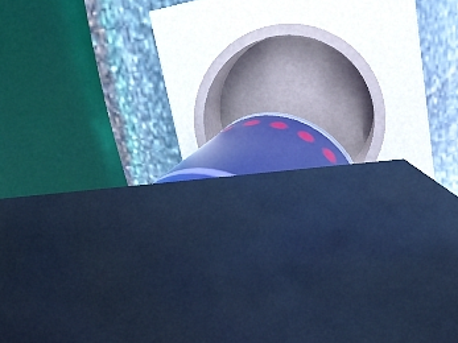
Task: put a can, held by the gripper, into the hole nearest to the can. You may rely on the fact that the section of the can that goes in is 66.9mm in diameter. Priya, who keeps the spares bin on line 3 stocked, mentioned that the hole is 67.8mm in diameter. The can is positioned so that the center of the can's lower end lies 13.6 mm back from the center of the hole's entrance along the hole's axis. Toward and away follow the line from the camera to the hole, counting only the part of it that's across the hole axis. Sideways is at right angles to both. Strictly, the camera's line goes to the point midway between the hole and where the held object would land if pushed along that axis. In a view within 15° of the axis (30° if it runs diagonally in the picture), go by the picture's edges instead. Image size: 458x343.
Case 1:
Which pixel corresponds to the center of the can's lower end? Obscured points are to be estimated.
[279, 194]
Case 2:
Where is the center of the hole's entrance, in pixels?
[285, 123]
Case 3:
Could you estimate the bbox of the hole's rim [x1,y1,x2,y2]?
[203, 35, 374, 204]
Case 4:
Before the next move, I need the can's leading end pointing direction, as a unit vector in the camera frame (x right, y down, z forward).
[0.46, -0.43, 0.78]
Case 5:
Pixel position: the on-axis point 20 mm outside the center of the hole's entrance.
[278, 133]
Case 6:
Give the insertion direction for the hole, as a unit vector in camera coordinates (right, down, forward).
[0.25, -0.32, 0.91]
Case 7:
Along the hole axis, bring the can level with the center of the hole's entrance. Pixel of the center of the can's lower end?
[284, 184]
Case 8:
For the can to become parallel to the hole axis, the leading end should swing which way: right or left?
left
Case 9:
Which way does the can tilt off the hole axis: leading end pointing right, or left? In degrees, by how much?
8 deg right
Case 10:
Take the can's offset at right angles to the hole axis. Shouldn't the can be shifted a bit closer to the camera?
Yes
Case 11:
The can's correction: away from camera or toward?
Toward the camera.
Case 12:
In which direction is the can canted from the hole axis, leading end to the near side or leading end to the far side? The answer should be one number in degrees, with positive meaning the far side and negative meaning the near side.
-14
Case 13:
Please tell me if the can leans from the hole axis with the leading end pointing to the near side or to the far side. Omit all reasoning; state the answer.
near side
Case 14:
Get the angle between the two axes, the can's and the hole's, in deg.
16
